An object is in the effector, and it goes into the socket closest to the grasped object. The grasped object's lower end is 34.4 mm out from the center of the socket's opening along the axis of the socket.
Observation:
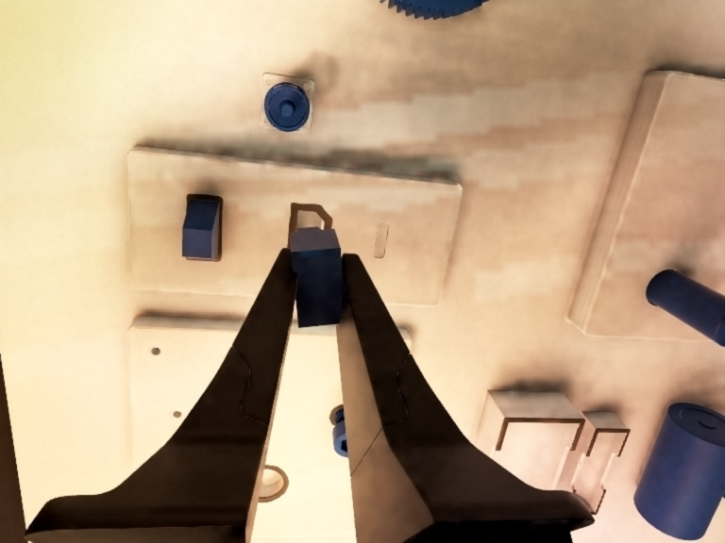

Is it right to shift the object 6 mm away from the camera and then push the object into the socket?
Yes. It's already straight, so go ahead.

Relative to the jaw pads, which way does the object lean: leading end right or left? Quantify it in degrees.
0 deg
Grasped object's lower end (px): (313, 253)
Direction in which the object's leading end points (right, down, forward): [-0.14, -0.37, 0.92]
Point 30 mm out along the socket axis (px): (314, 265)
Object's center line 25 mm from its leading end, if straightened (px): (318, 286)
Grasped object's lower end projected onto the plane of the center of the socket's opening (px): (308, 221)
